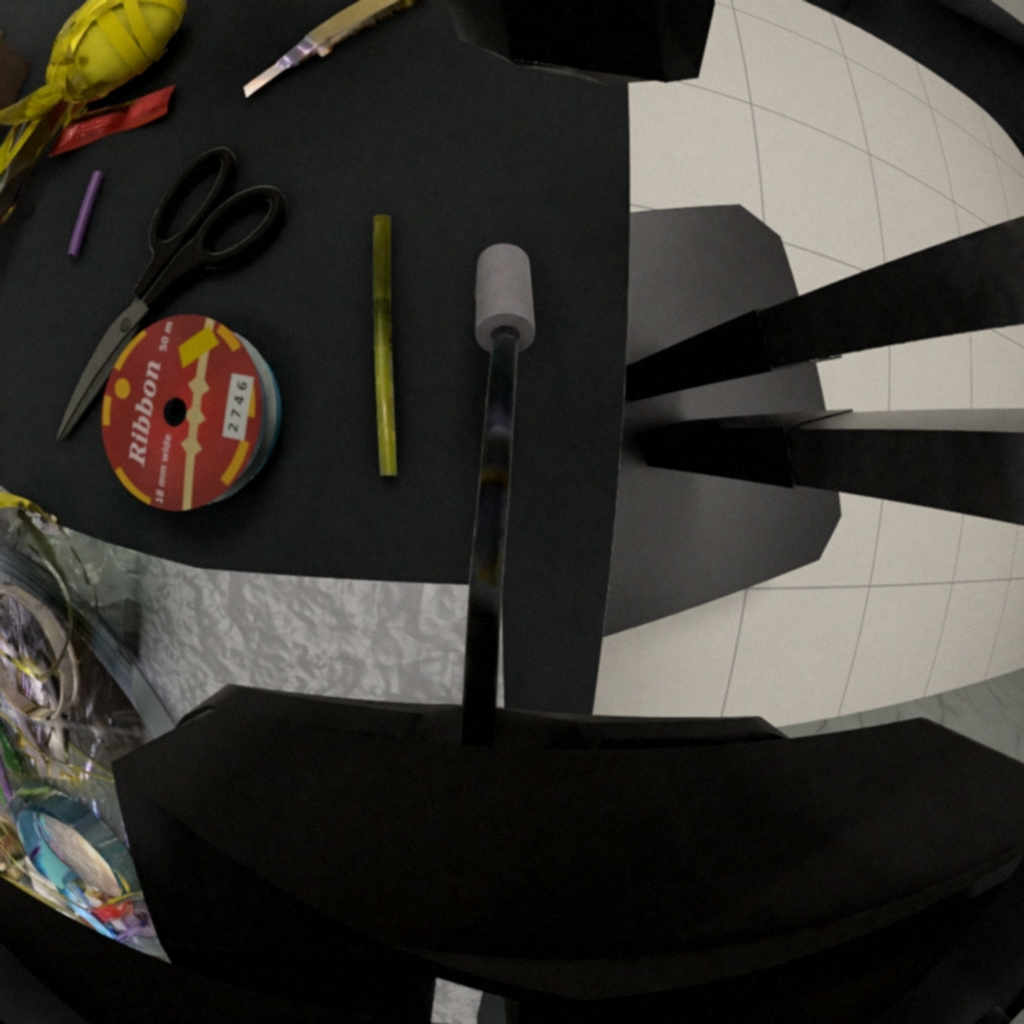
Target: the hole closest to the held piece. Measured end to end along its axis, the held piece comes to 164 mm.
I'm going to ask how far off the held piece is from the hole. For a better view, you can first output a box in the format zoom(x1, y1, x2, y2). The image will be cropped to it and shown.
zoom(470, 300, 570, 400)
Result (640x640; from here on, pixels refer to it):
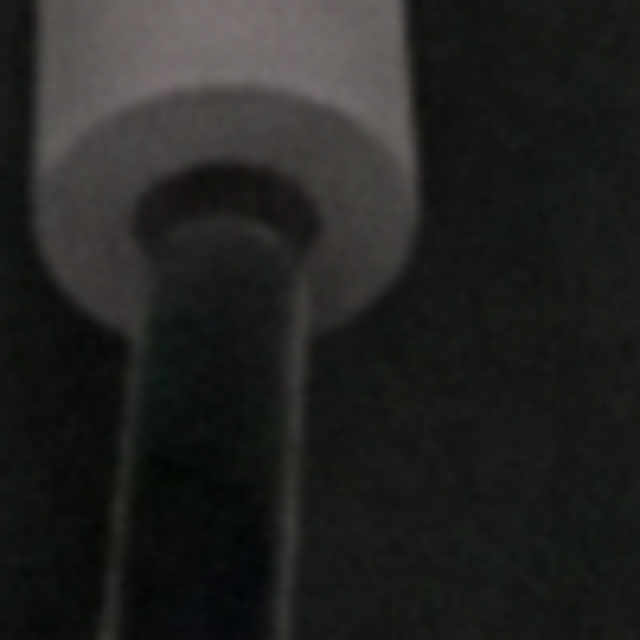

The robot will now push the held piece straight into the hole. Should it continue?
Not yet. Tilt the held piece's tail end 4.3 degrees right and 3.1 degrees towards the camera, pivoting on its leading end. Move the held piece 0.05 cm towards the camera. Then push it straight in.

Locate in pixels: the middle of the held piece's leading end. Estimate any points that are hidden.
(225, 254)

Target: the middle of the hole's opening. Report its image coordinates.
(225, 223)

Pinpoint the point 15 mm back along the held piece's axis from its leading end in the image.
(207, 495)

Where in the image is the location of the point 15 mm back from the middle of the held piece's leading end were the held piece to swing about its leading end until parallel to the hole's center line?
(231, 484)

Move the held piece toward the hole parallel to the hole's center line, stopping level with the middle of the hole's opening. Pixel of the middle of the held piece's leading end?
(225, 231)

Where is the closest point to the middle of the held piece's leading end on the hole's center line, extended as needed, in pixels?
(226, 246)

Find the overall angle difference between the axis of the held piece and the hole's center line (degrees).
5.3
